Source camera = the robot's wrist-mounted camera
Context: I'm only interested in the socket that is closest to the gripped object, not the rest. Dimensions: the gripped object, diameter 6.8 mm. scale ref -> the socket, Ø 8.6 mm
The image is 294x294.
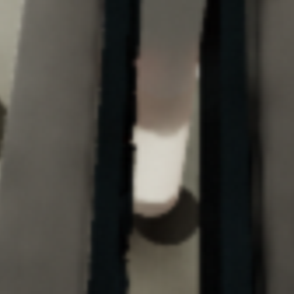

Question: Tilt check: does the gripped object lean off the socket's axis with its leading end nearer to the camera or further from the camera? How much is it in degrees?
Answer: further, 4°

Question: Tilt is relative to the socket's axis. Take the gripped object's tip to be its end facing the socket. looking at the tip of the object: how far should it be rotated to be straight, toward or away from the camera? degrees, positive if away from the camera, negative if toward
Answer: -4°

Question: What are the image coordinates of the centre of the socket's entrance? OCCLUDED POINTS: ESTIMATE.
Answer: (165, 212)

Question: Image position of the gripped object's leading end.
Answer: (149, 191)

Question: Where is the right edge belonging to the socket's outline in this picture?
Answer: (200, 221)

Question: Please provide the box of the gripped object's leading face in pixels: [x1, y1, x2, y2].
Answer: [120, 165, 178, 217]

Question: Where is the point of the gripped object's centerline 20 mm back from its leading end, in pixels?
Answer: (159, 101)

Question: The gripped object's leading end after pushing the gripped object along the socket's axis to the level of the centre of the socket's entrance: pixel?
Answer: (146, 206)
